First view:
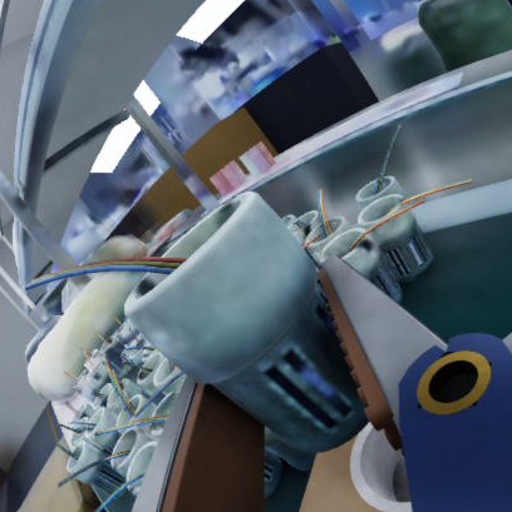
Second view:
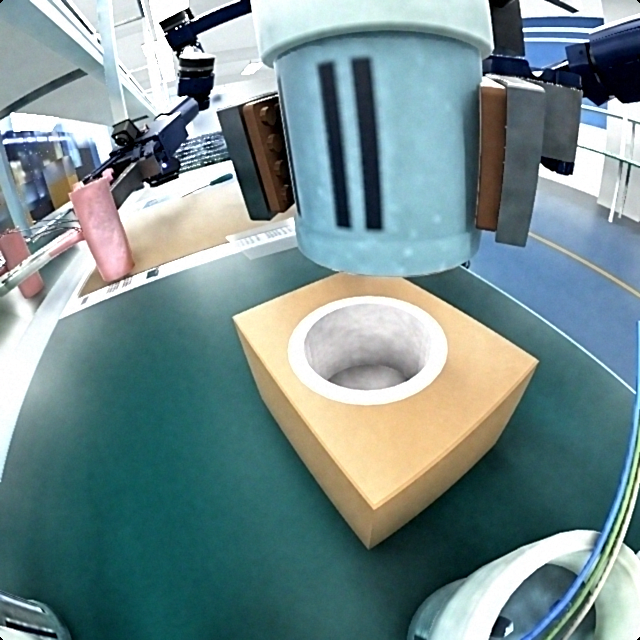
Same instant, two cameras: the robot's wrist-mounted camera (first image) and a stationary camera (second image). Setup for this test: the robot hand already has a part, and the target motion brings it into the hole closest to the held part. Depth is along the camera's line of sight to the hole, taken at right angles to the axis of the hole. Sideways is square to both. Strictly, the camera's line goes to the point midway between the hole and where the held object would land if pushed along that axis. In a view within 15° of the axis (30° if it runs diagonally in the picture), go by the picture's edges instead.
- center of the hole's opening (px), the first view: (409, 449)
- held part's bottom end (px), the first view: (328, 396)
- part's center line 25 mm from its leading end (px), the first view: (268, 337)
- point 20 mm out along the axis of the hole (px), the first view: (383, 423)
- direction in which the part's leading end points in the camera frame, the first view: [0.53, 0.70, 0.48]
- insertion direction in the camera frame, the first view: [0.53, 0.69, 0.49]
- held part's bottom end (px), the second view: (388, 233)
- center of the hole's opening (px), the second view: (367, 340)
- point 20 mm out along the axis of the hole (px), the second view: (365, 275)
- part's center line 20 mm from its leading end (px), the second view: (383, 124)
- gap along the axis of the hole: 34 mm
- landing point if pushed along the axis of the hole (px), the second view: (386, 364)
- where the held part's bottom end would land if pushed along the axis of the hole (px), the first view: (382, 445)
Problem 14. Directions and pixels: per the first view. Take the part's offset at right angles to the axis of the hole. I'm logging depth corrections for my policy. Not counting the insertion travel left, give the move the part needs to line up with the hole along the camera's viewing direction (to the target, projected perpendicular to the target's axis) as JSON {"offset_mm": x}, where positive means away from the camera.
{"offset_mm": -9}
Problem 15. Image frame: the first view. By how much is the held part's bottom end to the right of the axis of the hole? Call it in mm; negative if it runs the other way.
-5
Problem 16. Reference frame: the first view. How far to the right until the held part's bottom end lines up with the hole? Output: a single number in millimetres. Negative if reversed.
5
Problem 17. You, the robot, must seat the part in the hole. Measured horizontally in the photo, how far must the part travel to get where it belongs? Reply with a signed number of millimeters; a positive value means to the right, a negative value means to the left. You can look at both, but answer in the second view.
-5 mm
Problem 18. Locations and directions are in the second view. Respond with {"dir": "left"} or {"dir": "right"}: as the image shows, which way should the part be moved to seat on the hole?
{"dir": "left"}
